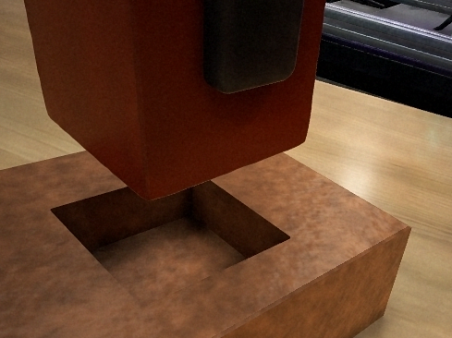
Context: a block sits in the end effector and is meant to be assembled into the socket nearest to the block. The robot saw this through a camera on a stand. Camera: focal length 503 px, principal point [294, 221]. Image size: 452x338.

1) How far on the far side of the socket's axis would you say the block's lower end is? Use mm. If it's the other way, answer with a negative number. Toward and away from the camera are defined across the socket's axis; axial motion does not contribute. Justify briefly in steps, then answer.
Leading end at [178, 130], socket at [172, 223]
Gap along the axis ≈ 29.4 mm
Pushed straight in, it lands at [177, 219]
Its miss has a component of 4.2 px farther from the camera
Scale that way ≈ 1.87 px/mm
Offset = 4.2 / 1.87 = 2.2 mm
=> 2.2

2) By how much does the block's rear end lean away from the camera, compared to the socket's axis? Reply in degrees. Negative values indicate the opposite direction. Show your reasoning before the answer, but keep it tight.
If it were straight, the block would be seen about 65° from end-on
It's seen about 62° from end-on
Its rear end leans 65 - 62 = 3° closer to the camera, so its leading end points farther from the camera
=> -3

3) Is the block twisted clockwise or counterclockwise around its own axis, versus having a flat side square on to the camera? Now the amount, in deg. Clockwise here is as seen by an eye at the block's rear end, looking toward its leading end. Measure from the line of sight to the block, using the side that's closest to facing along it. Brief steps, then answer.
Across its leading end, its midline runs from [91, 157] to [248, 110]
Square to the camera, that would run from [80, 130] to [268, 131]
So it's rolled about 33° counterclockwise
=> Counterclockwise, 33 degrees

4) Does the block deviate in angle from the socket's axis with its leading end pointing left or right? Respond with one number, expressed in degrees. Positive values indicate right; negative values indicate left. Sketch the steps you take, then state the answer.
Leading end at [178, 130]
30 mm back along its center line: [174, 17]
If it were straight, that would be at [179, 15]
The difference has a component of 5.1 px left
At about 4.32 px/mm, that's 5.1 / 4.32 = 1.2 mm
Its rear end leans asin(1.2 / 30) = 2° that way, so its leading end points right
=> 2

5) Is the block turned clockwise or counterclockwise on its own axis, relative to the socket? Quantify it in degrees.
0 degrees

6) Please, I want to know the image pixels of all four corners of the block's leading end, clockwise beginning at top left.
[46, 116], [198, 80], [307, 144], [147, 206]

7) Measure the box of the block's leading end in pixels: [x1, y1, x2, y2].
[46, 80, 307, 206]

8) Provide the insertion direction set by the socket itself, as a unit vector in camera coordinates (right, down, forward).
[-0.14, 0.82, 0.55]

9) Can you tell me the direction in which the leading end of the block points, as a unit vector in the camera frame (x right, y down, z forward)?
[-0.11, 0.79, 0.60]

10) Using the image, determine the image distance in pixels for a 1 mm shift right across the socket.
3.4
